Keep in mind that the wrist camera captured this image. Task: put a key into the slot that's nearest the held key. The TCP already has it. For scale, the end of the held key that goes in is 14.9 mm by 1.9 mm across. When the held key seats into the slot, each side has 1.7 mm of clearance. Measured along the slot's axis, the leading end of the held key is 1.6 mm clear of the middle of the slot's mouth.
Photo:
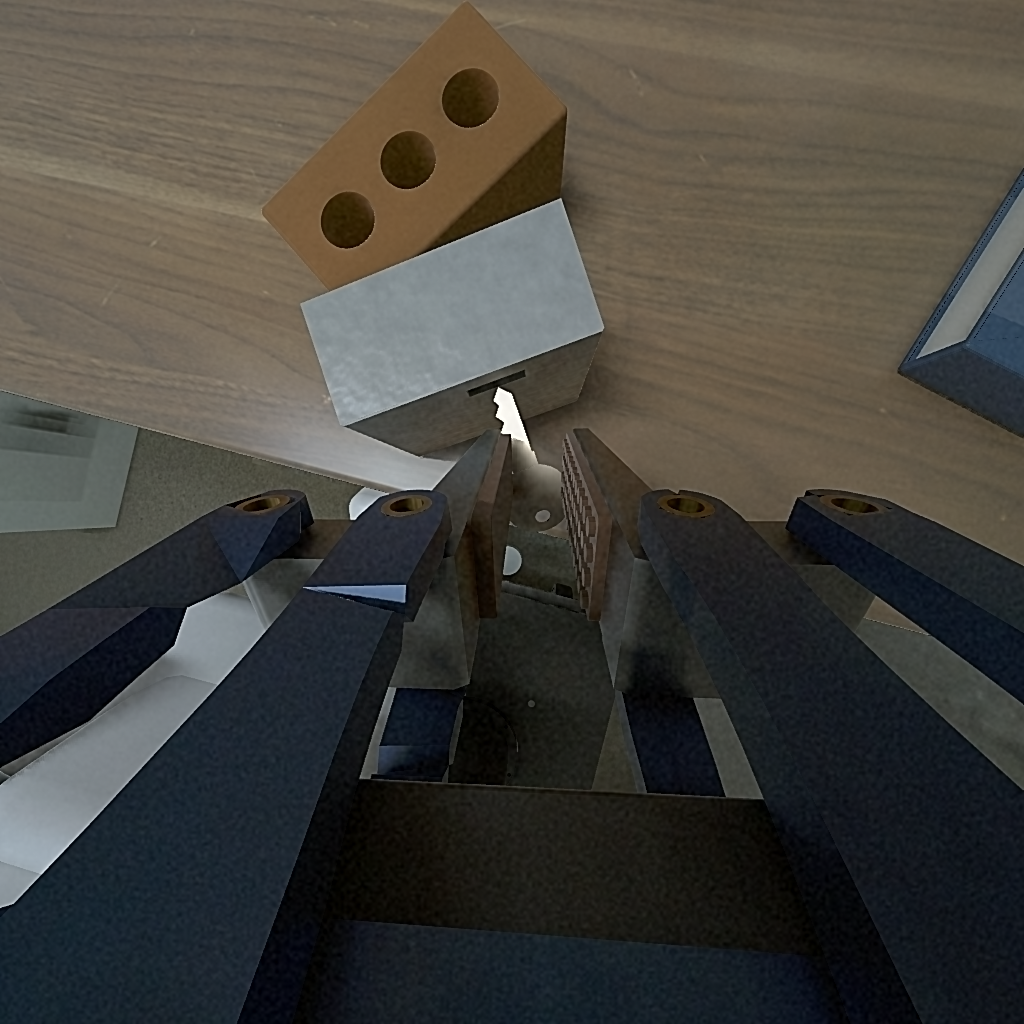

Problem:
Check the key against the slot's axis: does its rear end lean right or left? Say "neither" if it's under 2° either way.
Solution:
neither

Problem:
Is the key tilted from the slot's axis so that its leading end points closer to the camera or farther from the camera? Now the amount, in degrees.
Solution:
Closer, 8°

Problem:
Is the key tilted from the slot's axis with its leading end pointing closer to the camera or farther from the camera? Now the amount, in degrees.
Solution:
Closer, 8°

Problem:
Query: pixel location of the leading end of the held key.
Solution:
(499, 388)

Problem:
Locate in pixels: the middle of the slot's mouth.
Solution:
(496, 383)

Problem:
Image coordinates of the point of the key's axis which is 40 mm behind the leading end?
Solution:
(541, 513)

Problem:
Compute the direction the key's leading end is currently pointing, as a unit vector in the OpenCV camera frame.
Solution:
[-0.32, -0.94, -0.13]

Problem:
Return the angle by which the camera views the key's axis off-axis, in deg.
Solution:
78°

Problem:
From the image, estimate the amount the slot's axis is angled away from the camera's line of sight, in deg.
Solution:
69°

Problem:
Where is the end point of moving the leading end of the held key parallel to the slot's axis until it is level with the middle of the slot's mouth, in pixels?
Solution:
(497, 383)
